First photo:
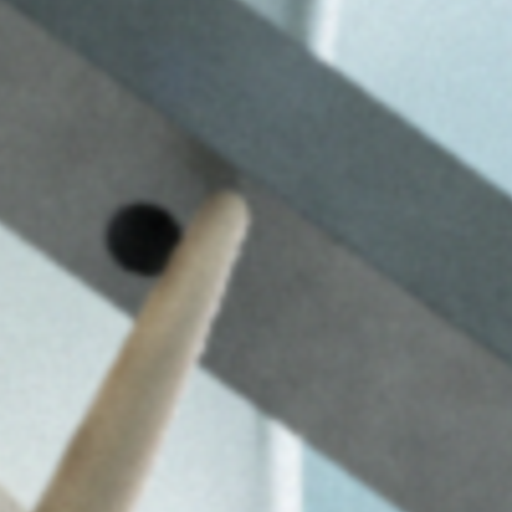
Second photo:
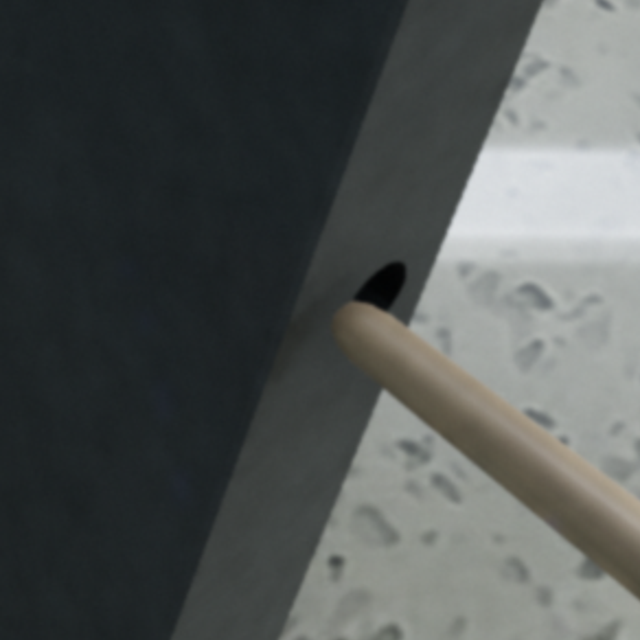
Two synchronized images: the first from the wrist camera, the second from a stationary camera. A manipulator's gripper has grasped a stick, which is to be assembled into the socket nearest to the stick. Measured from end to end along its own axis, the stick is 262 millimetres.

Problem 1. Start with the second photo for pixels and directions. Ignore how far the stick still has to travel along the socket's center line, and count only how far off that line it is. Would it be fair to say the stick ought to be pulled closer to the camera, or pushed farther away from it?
pushed
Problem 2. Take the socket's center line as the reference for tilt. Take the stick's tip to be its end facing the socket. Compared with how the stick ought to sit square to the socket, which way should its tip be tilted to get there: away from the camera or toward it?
Toward it
